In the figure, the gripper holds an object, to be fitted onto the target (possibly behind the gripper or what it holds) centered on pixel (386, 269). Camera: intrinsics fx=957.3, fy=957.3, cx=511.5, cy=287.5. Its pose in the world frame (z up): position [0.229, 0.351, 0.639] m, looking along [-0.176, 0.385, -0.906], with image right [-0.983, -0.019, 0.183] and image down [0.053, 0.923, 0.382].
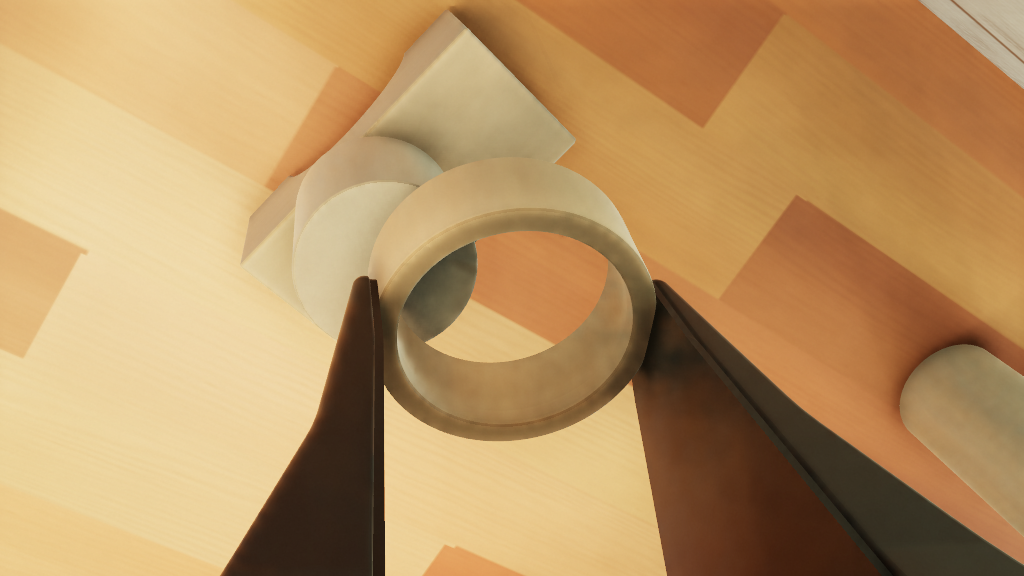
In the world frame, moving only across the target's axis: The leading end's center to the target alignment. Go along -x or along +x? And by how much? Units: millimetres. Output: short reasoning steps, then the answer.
Move right ≈ -16.4 mm, along [-0.96, -0.28, 0.00]
Move farther from the camera ≈ -3.9 mm, along [-0.28, 0.96, 0.00]
x: -16.4 × -0.96 + -3.9 × -0.28 = 16.8 mm
So: 16.8 mm +x

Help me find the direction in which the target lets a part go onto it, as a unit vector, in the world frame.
[0.00, 0.00, -1.00]

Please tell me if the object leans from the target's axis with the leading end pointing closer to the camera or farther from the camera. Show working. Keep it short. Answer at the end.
Leading end at (501, 276)
10 mm back along its center line: (511, 314)
If it were straight, that would be at (513, 302)
The difference has a component of 11.3 px farther from the camera
At about 6.31 px/mm, that's 11.3 / 6.31 = 1.8 mm
Its rear end leans asin(1.8 / 10) = 10° that way, so its leading end points closer to the camera
So: Closer

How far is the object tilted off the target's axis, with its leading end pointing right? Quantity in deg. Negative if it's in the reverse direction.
4

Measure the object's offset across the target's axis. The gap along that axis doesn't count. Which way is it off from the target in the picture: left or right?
Right

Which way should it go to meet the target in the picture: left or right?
Left

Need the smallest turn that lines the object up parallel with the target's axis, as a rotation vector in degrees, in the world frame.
[11, -1, 0]

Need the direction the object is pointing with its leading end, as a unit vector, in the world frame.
[-0.02, -0.19, -0.98]

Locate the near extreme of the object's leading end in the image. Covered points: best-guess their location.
(467, 161)

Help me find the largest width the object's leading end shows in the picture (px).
266

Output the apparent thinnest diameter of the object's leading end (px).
219

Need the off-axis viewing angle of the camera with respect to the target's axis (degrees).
22

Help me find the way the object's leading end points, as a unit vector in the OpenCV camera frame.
[-0.15, -0.55, 0.82]

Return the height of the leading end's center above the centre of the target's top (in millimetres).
7.0
